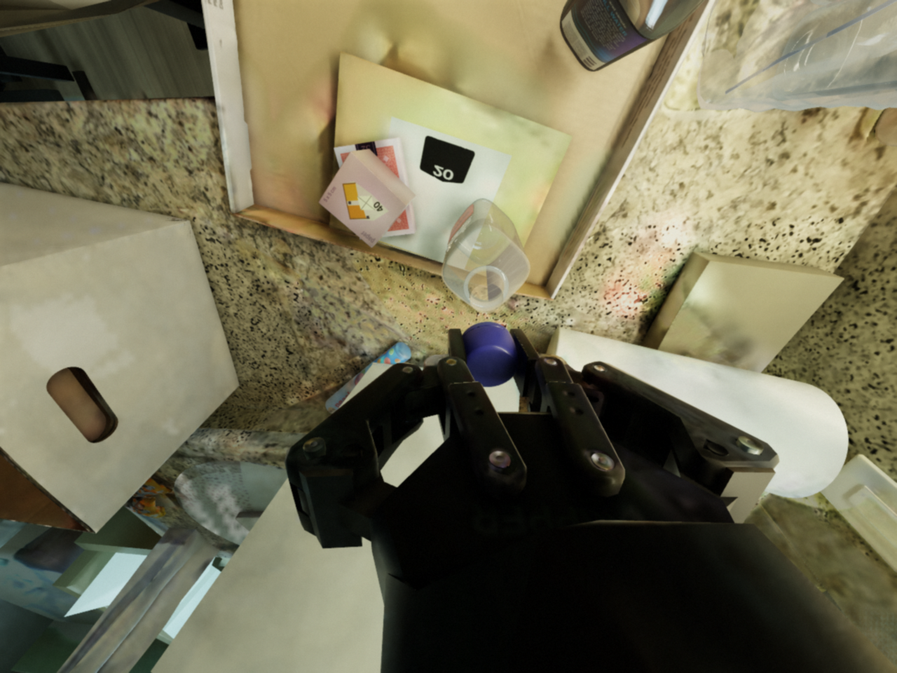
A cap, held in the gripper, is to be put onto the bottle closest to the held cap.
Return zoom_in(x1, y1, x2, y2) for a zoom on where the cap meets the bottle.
zoom_in(420, 250, 570, 400)
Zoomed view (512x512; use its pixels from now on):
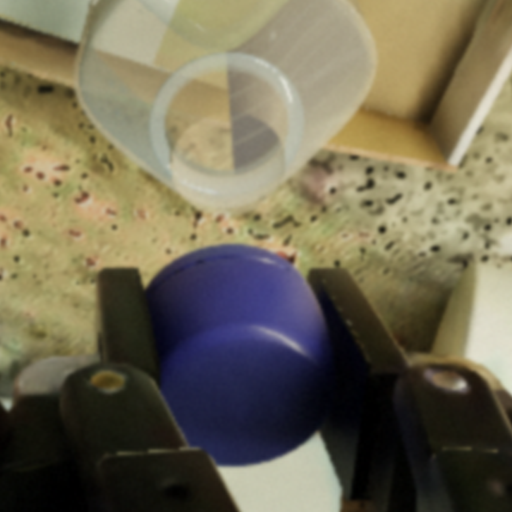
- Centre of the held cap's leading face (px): [223, 314]
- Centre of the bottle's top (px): [228, 165]
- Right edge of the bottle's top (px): [286, 162]
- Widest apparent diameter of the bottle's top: 117 px
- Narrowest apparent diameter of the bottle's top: 102 px
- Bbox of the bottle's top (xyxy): [171, 113, 286, 215]
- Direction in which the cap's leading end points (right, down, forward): [-0.02, -0.60, 0.80]
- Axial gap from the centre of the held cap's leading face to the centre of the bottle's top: 47.5 mm
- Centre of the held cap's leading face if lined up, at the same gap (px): [236, 298]
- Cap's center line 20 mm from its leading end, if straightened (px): [226, 391]
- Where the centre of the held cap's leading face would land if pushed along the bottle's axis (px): [217, 179]
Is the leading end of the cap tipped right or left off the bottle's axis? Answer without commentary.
Left
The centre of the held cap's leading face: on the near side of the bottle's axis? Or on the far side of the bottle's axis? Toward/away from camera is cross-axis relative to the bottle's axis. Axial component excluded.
Far side
